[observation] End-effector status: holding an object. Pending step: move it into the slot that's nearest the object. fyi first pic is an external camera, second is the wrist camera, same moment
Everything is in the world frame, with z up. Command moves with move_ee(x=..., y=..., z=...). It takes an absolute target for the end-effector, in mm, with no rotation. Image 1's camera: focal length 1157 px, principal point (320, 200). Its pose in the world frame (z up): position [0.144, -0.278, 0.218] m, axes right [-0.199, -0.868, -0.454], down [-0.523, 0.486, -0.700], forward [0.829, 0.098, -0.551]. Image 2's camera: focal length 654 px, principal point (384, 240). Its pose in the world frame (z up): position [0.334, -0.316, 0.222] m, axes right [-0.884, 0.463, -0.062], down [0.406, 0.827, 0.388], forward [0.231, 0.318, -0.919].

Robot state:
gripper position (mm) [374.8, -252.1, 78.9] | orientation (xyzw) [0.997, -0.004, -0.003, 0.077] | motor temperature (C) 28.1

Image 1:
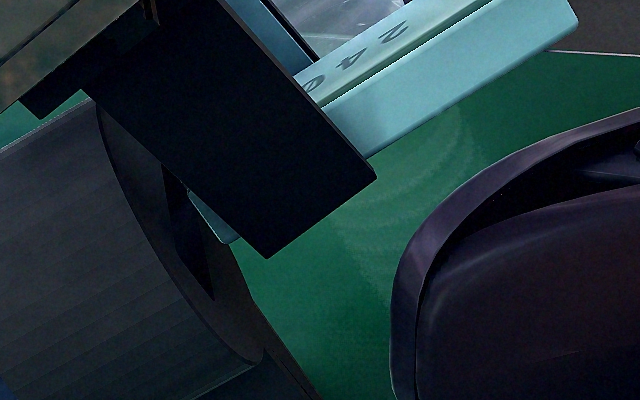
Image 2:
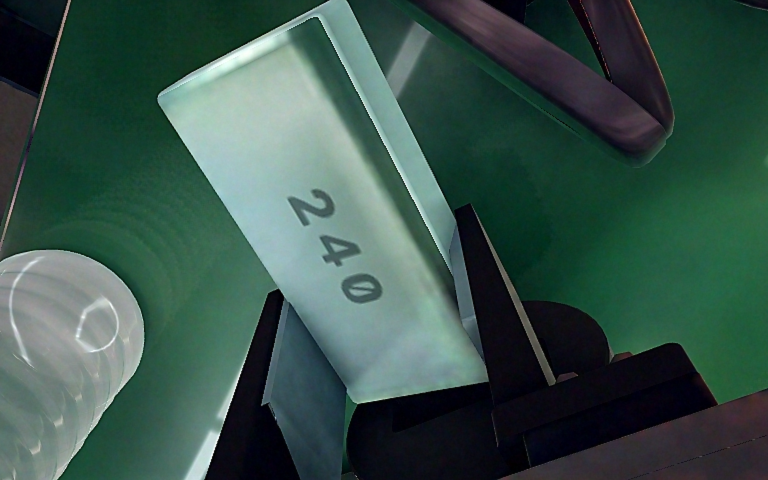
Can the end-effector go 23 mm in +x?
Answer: move_ee(x=397.8, y=-252.1, z=78.9)
